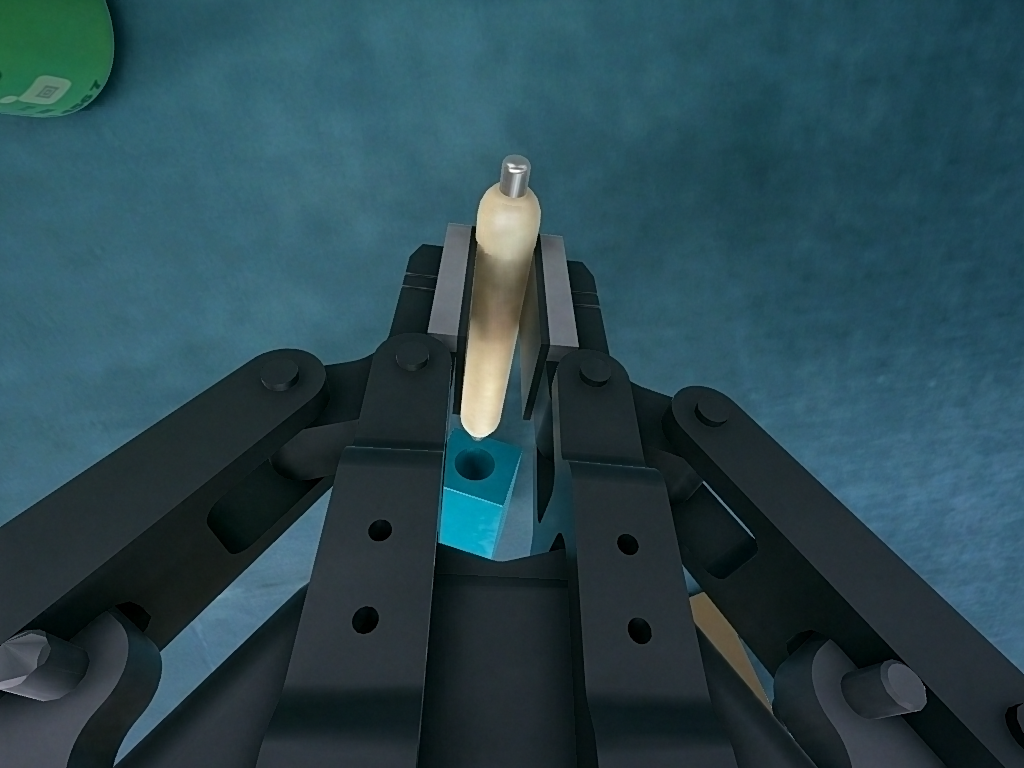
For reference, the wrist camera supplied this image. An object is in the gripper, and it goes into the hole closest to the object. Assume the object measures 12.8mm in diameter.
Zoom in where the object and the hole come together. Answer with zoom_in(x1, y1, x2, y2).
zoom_in(370, 320, 560, 510)
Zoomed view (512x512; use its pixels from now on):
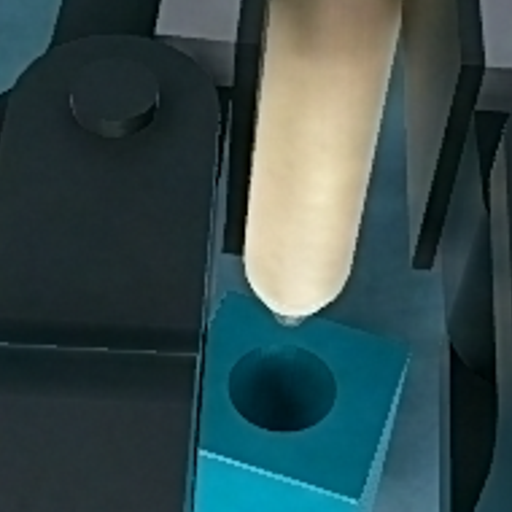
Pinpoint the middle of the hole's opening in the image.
(282, 386)
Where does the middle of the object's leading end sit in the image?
(289, 316)
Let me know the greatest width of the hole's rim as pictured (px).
109 px
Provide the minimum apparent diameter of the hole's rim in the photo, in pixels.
88 px
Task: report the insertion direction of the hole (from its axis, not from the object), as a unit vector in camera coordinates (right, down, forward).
[-0.14, 0.72, 0.68]
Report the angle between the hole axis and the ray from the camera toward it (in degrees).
37.1 deg
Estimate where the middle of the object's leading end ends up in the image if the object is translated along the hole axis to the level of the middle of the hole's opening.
(281, 373)
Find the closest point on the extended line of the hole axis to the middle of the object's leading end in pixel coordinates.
(290, 329)
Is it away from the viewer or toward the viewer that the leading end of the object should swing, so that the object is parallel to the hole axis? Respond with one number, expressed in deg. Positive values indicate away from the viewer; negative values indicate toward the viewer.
-9.1
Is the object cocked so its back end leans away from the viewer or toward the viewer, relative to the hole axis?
Toward
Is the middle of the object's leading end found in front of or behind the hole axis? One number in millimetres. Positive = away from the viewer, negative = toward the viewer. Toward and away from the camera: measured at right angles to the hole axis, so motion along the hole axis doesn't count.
2.1
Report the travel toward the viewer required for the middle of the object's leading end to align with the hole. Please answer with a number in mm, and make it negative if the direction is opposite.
2.1
